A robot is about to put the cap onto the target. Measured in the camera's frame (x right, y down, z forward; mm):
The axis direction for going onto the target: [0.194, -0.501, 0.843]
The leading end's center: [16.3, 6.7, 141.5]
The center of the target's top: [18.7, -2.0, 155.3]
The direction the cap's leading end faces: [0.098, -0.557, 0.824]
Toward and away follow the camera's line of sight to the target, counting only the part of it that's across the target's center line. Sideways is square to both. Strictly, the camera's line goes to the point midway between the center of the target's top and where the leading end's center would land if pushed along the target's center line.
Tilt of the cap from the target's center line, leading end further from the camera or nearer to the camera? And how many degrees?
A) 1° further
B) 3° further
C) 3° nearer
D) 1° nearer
C

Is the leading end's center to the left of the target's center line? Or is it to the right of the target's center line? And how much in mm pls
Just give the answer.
0.8 mm right

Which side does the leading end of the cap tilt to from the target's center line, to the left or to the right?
left
